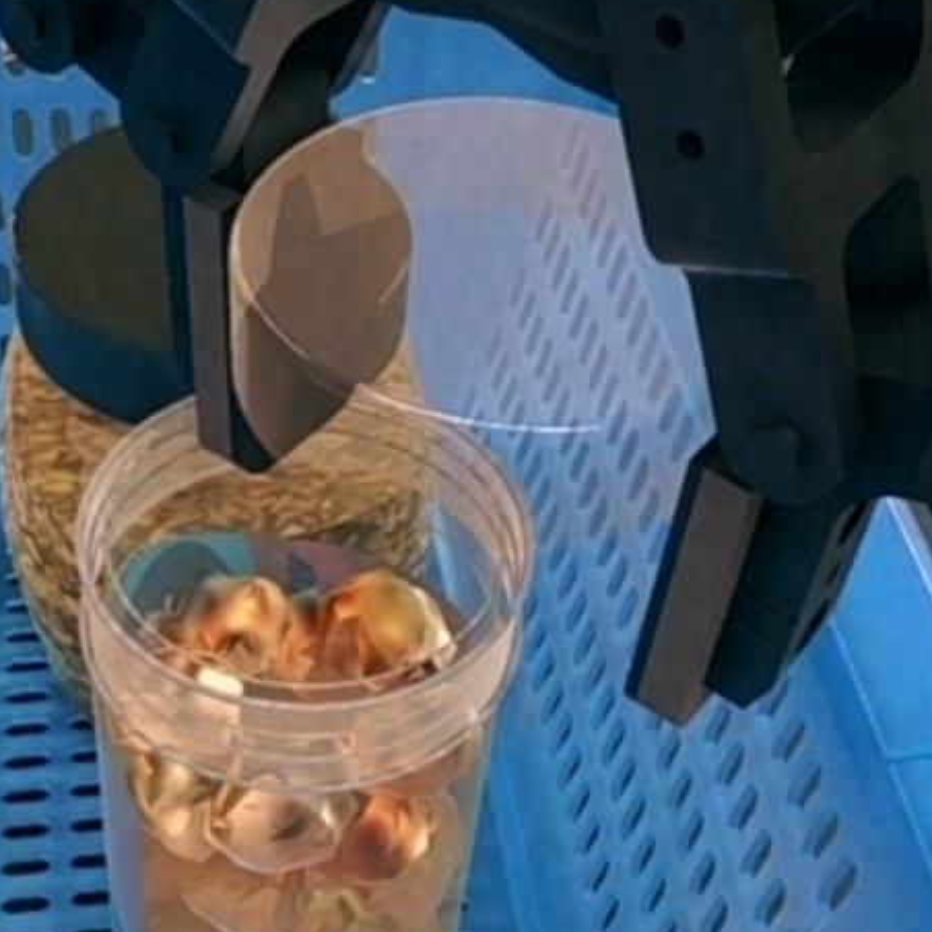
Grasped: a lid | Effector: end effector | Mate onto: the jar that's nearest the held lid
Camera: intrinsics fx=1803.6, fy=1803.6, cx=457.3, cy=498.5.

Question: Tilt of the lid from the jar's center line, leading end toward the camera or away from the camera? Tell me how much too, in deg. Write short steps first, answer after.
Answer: Leading end at (496, 360)
10 mm back along its center line: (504, 284)
If it were straight, that would be at (507, 285)
The difference has a component of 0.9 px away from the camera
At about 6.29 px/mm, that's 0.9 / 6.29 = 0.1 mm
Its upper end leans asin(0.1 / 10) = 1° that way, so its leading end points toward the camera
Answer: toward, 1°
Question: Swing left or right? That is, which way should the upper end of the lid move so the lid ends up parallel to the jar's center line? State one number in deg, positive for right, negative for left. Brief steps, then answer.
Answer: Leading end at (496, 360)
10 mm back along its center line: (504, 284)
If it were straight, that would be at (507, 285)
The difference has a component of 3.0 px left
At about 9.99 px/mm, that's 3.0 / 9.99 = 0.3 mm
Its upper end leans asin(0.3 / 10) = 2° that way, so its leading end points right
Answer: 2
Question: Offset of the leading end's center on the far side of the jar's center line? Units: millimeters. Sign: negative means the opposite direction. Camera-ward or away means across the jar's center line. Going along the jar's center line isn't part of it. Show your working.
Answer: Leading end at (496, 360), jar at (307, 528)
Gap along the axis ≈ 35.1 mm
Pushed straight on, it lands at (464, 584)
Its miss has a component of 41.3 px toward the camera
Scale that way ≈ 6.2 px/mm
Offset = 41.3 / 6.2 = 6.7 mm
Answer: -6.7
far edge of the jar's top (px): (328, 375)
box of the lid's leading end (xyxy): [233, 205, 758, 549]
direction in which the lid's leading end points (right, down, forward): [-0.06, 0.71, 0.70]
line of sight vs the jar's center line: 43°
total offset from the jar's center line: 20.3 mm
